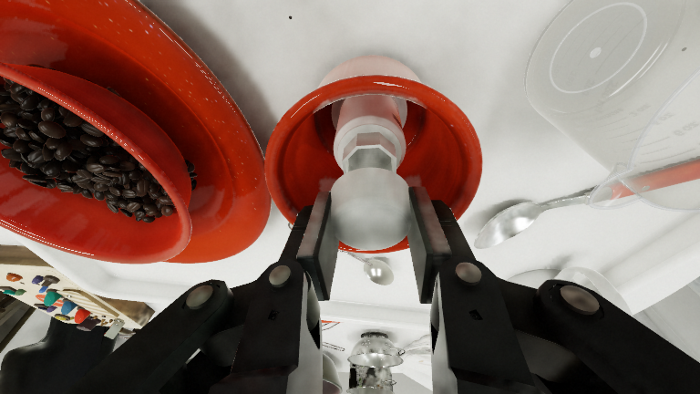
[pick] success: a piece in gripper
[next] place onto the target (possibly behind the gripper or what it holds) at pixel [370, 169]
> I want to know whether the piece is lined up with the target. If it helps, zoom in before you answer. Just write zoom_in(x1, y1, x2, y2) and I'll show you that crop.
zoom_in(280, 110, 420, 250)
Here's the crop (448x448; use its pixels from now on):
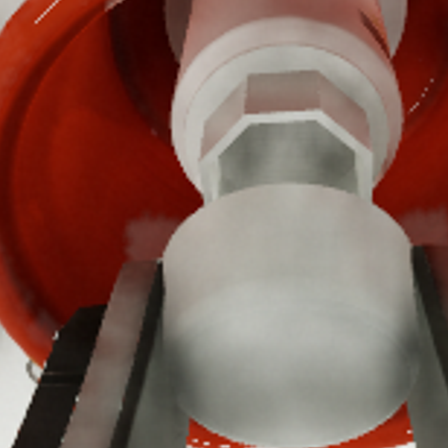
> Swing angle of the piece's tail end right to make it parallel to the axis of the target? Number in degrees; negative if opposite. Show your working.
Leading end at [286, 281]
10 mm back along its center line: [288, 344]
If it were straight, that would be at [287, 338]
The difference has a component of 0.7 px right
At about 8.54 px/mm, that's 0.7 / 8.54 = 0.1 mm
Its tail end leans asin(0.1 / 10) = 1° that way, so its leading end points left
Answer: -1
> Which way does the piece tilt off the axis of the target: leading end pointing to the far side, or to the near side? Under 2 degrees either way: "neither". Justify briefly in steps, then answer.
If it were straight, the piece would be seen about 41° from end-on
It's seen about 47° from end-on
Its tail end leans 47 - 41 = 6° to the far side, so its leading end points to the near side
Answer: near side
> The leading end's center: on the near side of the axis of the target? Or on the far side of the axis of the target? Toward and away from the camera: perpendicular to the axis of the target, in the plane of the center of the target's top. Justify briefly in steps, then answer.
Leading end at [286, 281], target at [287, 189]
Gap along the axis ≈ 18.5 mm
Pushed straight on, it lands at [286, 198]
Its miss has a component of 8.8 px to the far side
Scale that way ≈ 5.76 px/mm
Offset = 8.8 / 5.76 = 1.5 mm
Answer: far side
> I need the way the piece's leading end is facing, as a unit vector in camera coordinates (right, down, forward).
[0.04, -0.73, 0.68]
